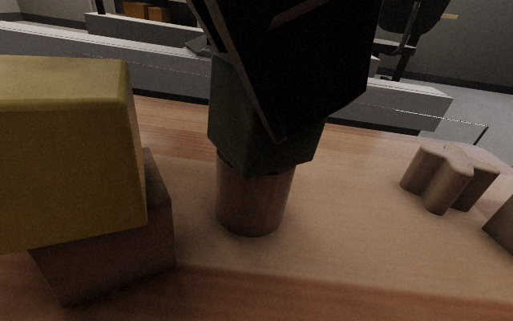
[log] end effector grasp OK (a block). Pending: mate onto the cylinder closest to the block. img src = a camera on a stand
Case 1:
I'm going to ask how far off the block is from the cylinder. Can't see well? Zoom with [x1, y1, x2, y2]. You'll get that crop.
[160, 80, 350, 270]
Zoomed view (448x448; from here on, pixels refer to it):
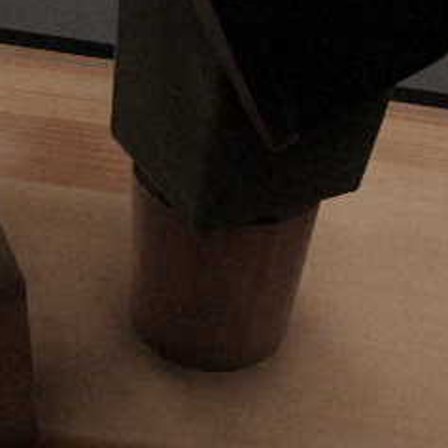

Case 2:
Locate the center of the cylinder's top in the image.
(229, 168)

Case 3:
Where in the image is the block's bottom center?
(232, 161)

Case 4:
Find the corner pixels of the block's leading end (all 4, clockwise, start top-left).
(106, 132), (258, 108), (363, 190), (195, 237)

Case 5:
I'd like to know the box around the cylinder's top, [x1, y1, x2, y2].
[132, 123, 324, 226]

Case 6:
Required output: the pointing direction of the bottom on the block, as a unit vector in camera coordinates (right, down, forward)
[-0.15, 0.82, 0.55]

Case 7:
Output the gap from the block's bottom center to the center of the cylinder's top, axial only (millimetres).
1.2 mm

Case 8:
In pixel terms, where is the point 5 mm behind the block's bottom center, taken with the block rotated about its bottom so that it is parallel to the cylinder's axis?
(237, 130)

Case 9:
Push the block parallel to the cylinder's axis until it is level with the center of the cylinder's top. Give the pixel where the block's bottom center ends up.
(231, 168)
